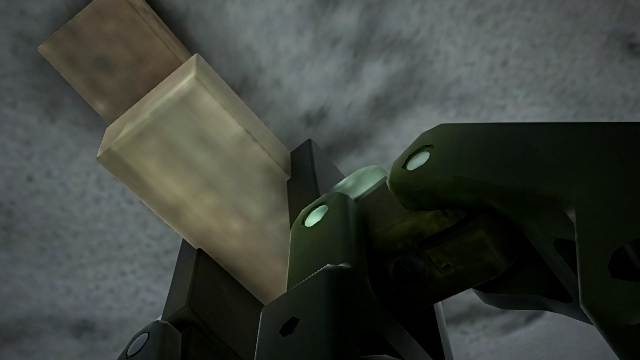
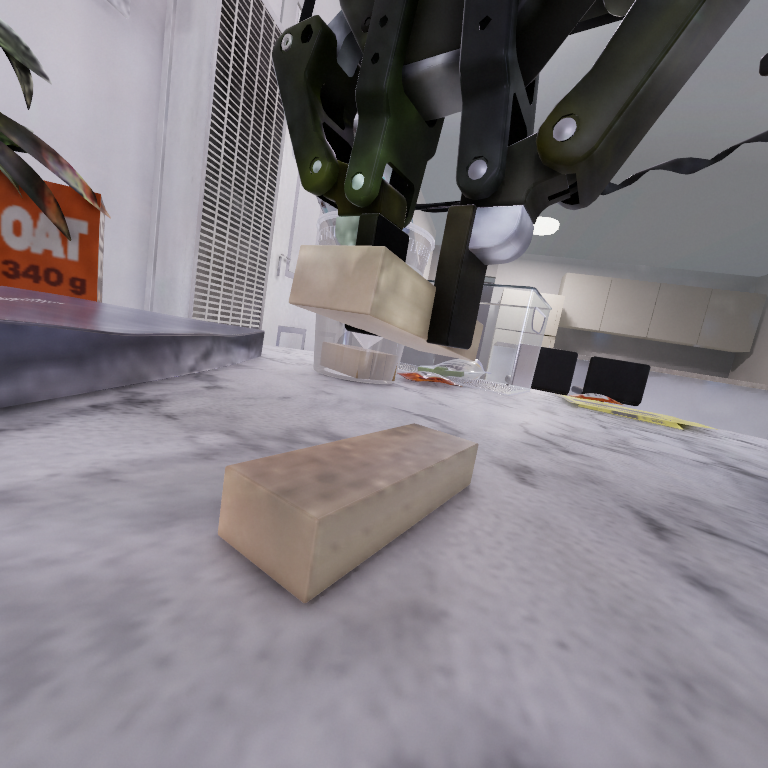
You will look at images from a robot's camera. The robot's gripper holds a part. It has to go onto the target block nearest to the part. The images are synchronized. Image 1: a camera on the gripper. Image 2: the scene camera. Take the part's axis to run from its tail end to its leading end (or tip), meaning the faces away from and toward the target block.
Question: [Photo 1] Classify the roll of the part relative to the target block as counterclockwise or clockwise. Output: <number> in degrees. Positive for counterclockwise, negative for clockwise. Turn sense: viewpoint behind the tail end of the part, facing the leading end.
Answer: 1

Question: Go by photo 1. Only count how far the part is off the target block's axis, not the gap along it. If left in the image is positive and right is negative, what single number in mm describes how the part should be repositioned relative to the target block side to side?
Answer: +24.0 mm

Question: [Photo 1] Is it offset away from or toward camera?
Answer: Away

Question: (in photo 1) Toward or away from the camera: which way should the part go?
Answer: Toward the camera

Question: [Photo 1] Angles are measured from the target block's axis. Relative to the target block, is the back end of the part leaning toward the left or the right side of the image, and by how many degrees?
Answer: Toward the right side, 4 degrees

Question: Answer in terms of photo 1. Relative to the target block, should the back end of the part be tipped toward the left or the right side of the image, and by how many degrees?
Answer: Toward the left side, 4 degrees

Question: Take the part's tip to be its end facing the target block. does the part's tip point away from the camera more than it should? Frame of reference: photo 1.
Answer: no
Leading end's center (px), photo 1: (270, 209)
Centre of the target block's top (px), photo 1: (180, 133)
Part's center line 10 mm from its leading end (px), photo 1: (273, 233)
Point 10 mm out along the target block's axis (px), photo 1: (175, 147)
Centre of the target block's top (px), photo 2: (385, 451)
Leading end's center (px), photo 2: (402, 339)
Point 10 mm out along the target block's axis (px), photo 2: (392, 414)
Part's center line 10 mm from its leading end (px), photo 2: (409, 308)
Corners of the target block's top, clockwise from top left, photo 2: (221, 464), (413, 422), (480, 443), (318, 522)
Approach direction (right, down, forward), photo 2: [-0.17, 0.98, 0.13]
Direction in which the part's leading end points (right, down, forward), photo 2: [-0.22, 0.97, 0.05]
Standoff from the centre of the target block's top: 29.5 mm
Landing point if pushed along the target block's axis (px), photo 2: (387, 427)
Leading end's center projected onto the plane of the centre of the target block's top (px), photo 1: (269, 160)

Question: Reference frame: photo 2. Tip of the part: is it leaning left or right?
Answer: Left.

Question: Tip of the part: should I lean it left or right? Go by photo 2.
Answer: Right.
